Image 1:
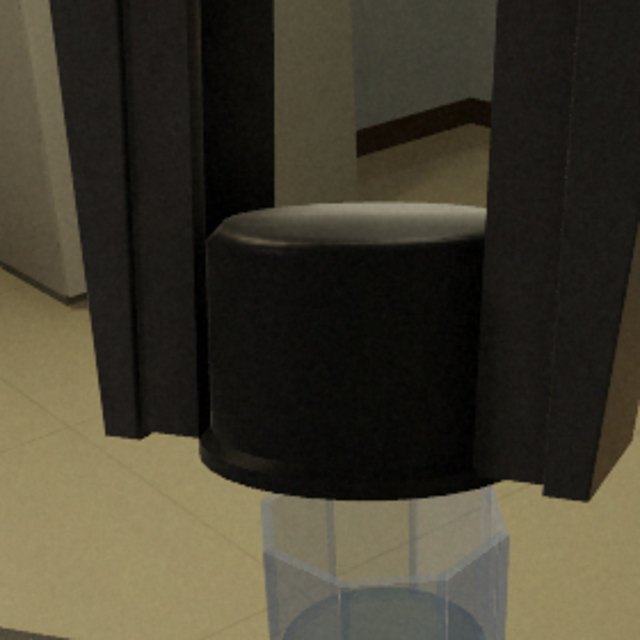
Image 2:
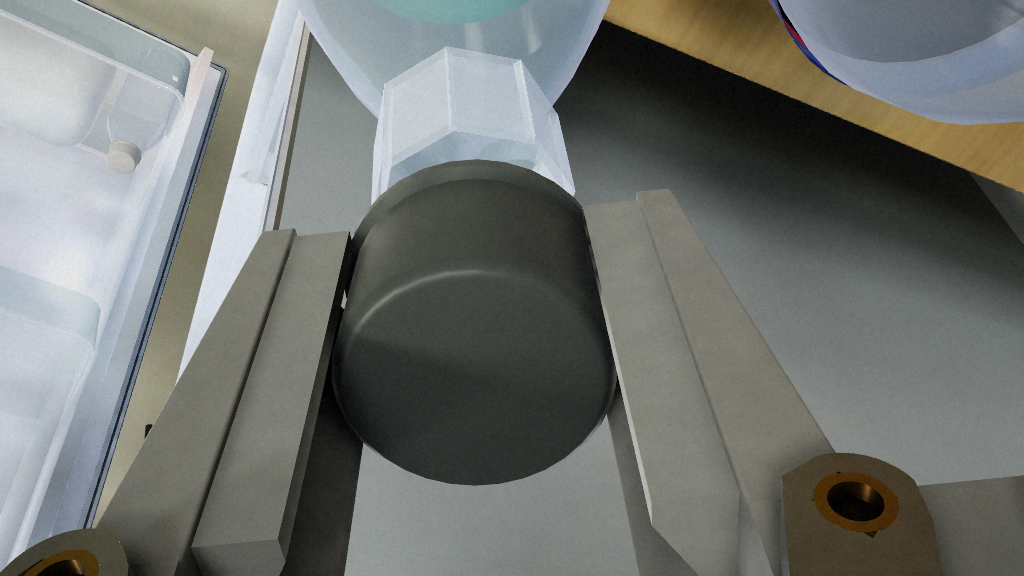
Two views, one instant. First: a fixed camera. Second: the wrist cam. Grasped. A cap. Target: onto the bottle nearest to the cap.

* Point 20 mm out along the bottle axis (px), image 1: [376, 366]
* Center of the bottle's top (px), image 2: [472, 209]

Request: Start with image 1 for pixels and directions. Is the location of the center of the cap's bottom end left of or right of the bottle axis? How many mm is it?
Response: Left, 1.9 mm
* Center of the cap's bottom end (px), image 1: [363, 448]
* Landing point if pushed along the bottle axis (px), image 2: [473, 231]
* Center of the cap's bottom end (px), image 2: [477, 280]
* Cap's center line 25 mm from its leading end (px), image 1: [365, 227]

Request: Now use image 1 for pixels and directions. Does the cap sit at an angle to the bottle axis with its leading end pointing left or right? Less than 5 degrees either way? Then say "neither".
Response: neither

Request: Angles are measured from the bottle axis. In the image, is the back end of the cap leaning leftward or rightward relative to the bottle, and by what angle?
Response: Rightward, 3°

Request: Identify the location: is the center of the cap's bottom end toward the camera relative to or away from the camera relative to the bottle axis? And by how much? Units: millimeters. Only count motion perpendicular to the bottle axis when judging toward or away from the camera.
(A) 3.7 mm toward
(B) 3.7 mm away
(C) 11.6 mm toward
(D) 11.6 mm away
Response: A

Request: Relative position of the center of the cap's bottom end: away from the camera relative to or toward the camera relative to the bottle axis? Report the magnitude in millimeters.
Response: Toward, 3.7 mm
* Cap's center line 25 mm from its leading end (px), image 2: [474, 384]

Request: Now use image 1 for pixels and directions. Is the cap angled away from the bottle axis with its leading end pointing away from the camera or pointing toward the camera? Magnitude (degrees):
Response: Toward, 12 degrees

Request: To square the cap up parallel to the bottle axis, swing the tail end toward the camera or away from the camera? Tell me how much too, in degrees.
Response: Toward, 12 degrees
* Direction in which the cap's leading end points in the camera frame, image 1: [0.03, 0.94, 0.35]
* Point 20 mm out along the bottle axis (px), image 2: [479, 300]
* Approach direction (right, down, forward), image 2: [-0.07, -0.68, 0.73]
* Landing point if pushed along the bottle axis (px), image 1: [366, 532]
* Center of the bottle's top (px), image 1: [381, 515]
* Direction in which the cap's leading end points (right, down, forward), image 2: [-0.02, -0.51, 0.86]
